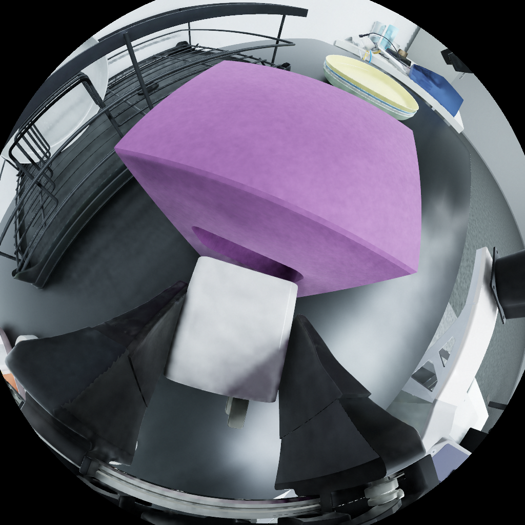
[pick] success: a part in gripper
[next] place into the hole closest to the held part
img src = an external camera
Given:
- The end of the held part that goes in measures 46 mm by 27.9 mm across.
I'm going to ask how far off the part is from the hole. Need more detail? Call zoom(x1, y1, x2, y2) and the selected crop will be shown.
zoom(50, 120, 370, 440)
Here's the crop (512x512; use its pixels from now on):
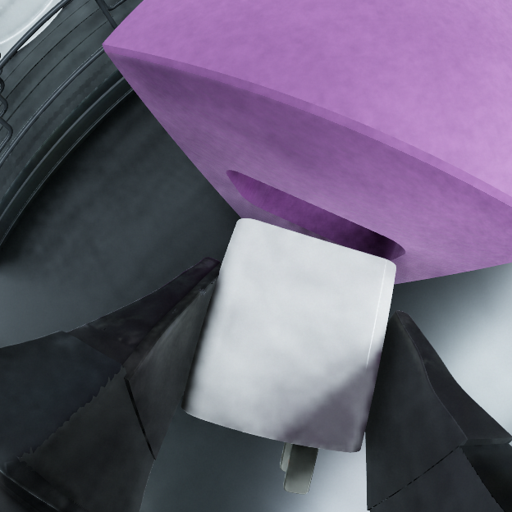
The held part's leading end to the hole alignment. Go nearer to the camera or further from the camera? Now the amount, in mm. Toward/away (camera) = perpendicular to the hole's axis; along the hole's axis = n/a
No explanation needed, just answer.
Nearer, 11.5 mm
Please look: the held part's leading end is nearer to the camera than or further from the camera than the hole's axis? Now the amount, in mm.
Further, 11.5 mm
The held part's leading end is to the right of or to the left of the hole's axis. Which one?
Right
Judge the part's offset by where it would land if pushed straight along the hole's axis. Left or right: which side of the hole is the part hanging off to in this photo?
right
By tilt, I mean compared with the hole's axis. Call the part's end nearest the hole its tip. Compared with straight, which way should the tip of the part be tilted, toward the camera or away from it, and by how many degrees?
Toward the camera, 13°
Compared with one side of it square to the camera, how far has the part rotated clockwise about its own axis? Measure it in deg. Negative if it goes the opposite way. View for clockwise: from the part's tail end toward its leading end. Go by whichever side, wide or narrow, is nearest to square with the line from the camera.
4
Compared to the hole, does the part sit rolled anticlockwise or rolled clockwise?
Clockwise
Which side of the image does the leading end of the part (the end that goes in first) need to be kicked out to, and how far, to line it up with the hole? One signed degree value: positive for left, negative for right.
-9°
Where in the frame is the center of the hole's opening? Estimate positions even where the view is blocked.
[313, 220]
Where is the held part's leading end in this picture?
[313, 254]
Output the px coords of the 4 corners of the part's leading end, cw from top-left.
[235, 212], [404, 263], [371, 285], [241, 246]
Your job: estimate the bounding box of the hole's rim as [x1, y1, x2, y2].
[225, 171, 404, 261]
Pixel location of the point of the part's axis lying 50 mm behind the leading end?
[269, 425]
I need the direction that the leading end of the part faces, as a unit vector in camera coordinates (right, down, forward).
[0.22, -0.88, 0.42]
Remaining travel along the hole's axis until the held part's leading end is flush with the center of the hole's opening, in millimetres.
6.7 mm
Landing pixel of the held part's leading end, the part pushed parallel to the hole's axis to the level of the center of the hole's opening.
[322, 234]
